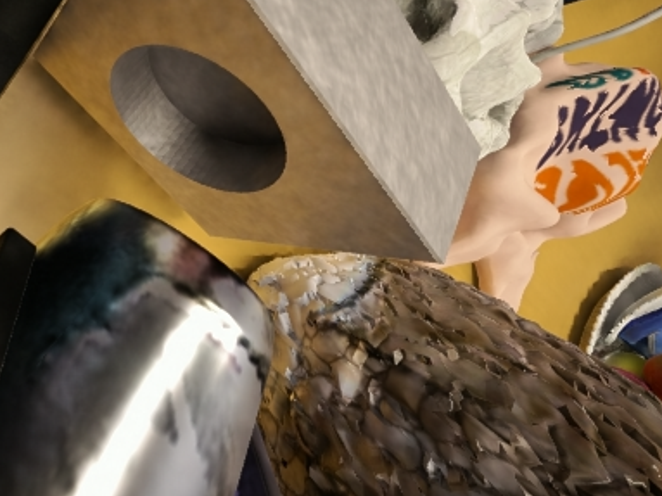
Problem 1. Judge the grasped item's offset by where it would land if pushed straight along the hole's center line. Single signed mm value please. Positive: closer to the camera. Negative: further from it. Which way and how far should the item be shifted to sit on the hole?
-11.4
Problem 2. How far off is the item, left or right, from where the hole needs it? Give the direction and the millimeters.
19.9 mm right
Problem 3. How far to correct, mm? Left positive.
19.9 mm
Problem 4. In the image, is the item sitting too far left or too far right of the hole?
Right
